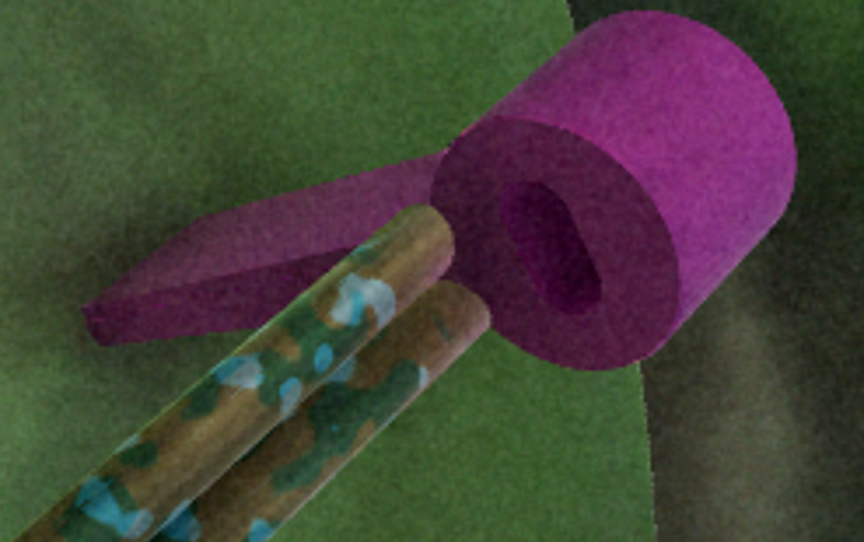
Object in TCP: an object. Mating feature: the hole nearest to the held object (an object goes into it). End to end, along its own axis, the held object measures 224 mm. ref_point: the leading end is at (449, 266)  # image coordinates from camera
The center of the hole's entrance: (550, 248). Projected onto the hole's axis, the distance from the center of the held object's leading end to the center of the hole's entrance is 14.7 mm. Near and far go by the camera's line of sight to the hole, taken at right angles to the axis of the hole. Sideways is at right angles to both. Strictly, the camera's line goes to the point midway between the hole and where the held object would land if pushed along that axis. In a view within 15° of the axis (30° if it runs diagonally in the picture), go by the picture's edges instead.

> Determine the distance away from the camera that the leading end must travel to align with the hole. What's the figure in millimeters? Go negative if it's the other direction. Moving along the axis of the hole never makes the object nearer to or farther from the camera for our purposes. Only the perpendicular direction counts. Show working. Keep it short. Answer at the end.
Leading end at (449, 266), hole at (550, 248)
Gap along the axis ≈ 14.7 mm
Pushed straight in, it lands at (533, 190)
Its miss has a component of 27.2 px nearer to the camera
Scale that way ≈ 7.59 px/mm
Offset = 27.2 / 7.59 = 3.6 mm
Final answer: 3.6
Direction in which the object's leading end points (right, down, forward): [0.60, -0.51, 0.62]
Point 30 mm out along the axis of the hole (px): (376, 415)
